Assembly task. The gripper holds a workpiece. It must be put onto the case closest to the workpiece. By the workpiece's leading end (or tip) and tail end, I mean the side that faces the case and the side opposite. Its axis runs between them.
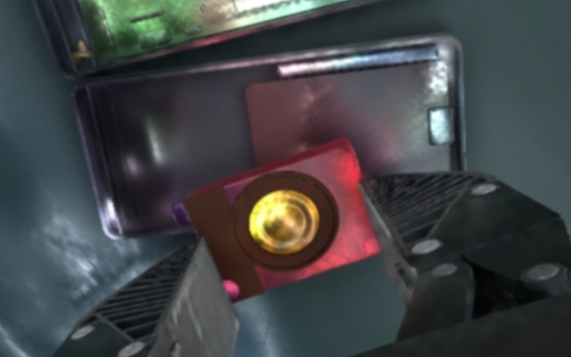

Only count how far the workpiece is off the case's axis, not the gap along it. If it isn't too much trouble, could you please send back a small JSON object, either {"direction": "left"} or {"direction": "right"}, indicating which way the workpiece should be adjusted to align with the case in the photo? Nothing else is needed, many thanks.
{"direction": "left"}

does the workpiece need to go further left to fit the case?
yes

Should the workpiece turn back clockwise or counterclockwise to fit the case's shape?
clockwise

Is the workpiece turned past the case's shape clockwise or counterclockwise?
counterclockwise

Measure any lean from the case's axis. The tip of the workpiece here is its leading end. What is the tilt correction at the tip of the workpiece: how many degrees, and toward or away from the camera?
3° toward the camera

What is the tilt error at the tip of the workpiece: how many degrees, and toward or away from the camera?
3° away from the camera

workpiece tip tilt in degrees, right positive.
-4

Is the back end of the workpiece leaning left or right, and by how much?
Right, 4°

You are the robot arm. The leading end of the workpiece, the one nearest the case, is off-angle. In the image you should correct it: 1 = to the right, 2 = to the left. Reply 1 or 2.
1

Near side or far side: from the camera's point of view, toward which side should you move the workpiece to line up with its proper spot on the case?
Near side

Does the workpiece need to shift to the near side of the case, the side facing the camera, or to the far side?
near

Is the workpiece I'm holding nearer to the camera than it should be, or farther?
It's farther than it should be.
